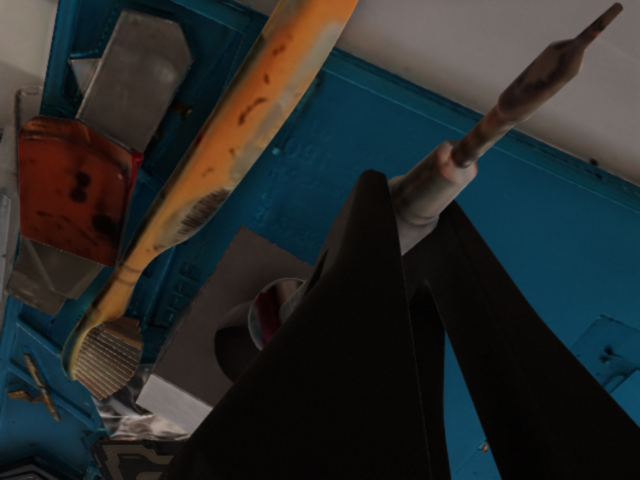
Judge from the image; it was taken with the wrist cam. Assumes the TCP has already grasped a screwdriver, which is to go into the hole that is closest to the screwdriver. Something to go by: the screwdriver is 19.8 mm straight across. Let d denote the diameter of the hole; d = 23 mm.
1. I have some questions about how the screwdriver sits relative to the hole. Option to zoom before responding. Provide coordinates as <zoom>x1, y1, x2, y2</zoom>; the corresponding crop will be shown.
<zoom>170, 220, 380, 430</zoom>
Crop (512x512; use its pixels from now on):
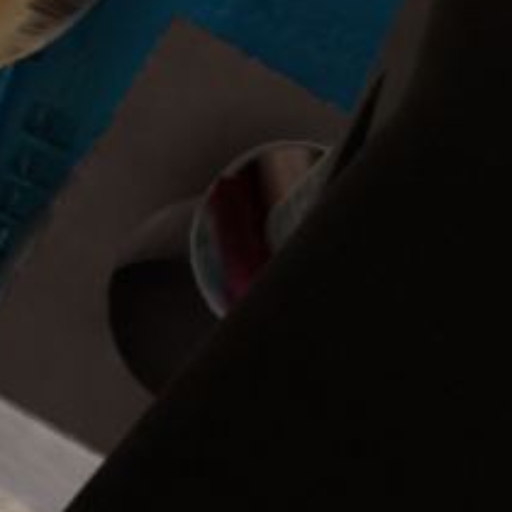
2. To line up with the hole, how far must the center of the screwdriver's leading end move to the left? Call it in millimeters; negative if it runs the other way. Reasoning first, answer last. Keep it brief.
Leading end at (284, 252), hole at (220, 305)
Gap along the axis ≈ 5.0 mm
Pushed straight in, it lands at (272, 263)
Its miss has a component of 51.2 px to the right
Scale that way ≈ 9.47 px/mm
Offset = 51.2 / 9.47 = 5.4 mm
Answer: 5.4
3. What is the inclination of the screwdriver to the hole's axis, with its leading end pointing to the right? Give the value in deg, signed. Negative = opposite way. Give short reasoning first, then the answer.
Leading end at (284, 252)
10 mm back along its center line: (310, 227)
If it were straight, that would be at (310, 229)
The difference has a component of 0.1 px to the right
At about 10.02 px/mm, that's 0.1 / 10.02 = 0.0 mm
Its back end leans asin(0.0 / 10) = 0° that way
Answer: 0
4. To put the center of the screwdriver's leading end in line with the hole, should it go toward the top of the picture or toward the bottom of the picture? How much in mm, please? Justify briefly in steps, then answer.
Leading end at (284, 252), hole at (220, 305)
Gap along the axis ≈ 5.0 mm
Pushed straight in, it lands at (272, 263)
Its miss has a component of 45.3 px toward the top of the picture
Scale that way ≈ 9.56 px/mm
Offset = 45.3 / 9.56 = 4.7 mm
Answer: 4.7 mm down
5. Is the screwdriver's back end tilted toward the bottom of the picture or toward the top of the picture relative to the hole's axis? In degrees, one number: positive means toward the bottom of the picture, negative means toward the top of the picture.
-1
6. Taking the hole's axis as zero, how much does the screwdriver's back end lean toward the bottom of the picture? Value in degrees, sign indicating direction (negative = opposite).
-1
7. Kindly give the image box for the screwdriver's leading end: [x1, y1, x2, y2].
[187, 158, 378, 349]
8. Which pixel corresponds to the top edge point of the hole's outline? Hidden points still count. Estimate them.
(223, 195)
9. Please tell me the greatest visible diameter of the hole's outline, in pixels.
227
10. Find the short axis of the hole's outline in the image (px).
218
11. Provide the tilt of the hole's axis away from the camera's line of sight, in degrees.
17
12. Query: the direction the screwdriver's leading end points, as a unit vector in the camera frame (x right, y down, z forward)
[-0.29, 0.34, 0.89]
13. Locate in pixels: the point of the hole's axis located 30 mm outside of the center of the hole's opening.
(295, 237)
